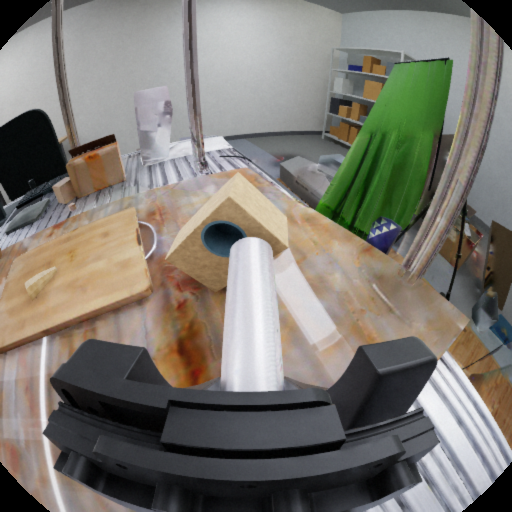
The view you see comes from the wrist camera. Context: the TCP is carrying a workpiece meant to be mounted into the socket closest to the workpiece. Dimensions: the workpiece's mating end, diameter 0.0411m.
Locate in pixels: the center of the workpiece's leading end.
(251, 252)
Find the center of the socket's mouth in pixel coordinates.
(224, 240)
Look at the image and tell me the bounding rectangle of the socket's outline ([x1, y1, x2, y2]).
[203, 223, 244, 255]
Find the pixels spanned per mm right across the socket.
1.0
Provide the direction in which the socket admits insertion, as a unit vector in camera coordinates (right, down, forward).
[0.08, -0.69, 0.72]
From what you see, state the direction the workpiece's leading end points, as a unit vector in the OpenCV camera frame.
[-0.02, -0.71, 0.71]
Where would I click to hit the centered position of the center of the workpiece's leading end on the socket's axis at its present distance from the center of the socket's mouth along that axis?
(221, 248)
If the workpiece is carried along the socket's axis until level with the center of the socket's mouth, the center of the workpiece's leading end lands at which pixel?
(252, 244)
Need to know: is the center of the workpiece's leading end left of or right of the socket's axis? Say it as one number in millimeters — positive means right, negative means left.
+29
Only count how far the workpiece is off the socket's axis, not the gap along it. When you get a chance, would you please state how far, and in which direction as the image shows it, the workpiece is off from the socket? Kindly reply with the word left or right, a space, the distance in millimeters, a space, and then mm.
right 29 mm
